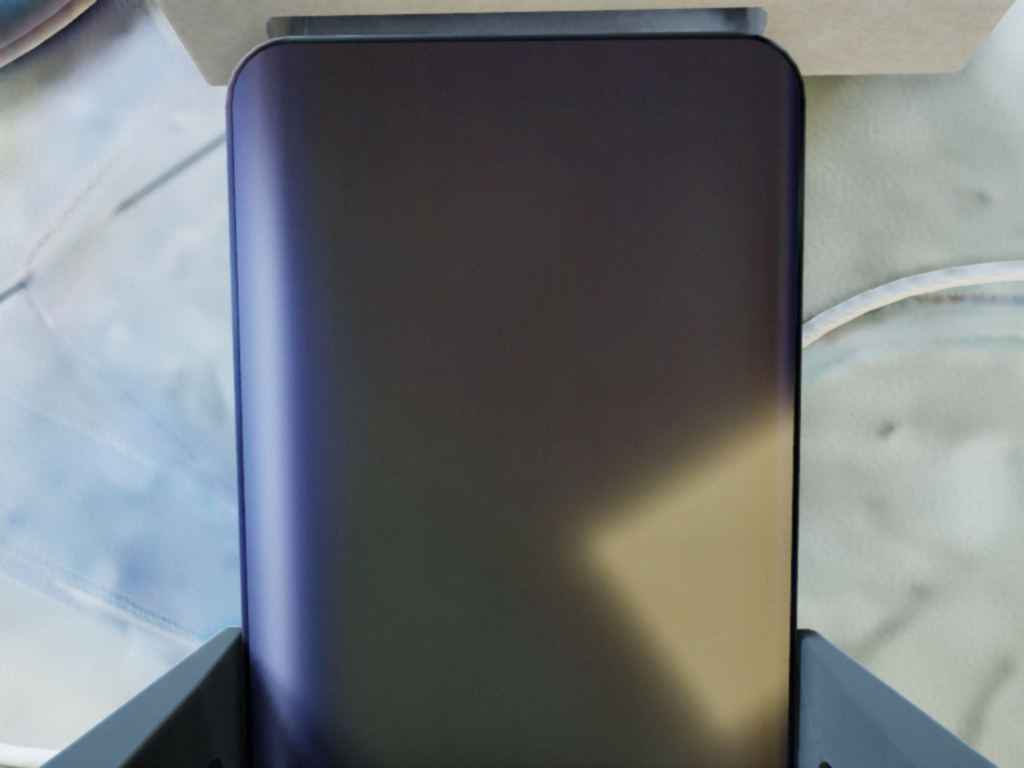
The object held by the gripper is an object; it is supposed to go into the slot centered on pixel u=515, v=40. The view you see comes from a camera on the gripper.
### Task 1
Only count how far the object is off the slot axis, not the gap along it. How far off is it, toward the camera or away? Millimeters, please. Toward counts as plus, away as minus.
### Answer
+19.1 mm
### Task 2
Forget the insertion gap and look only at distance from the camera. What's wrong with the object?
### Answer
Too close to the camera.
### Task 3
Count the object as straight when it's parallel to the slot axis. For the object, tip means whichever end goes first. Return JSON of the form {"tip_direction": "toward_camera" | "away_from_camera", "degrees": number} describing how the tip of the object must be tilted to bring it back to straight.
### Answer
{"tip_direction": "away_from_camera", "degrees": 19}
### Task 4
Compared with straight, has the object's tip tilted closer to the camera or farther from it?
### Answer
Closer to the camera.
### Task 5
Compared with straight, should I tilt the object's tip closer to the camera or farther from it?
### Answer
Farther from the camera.
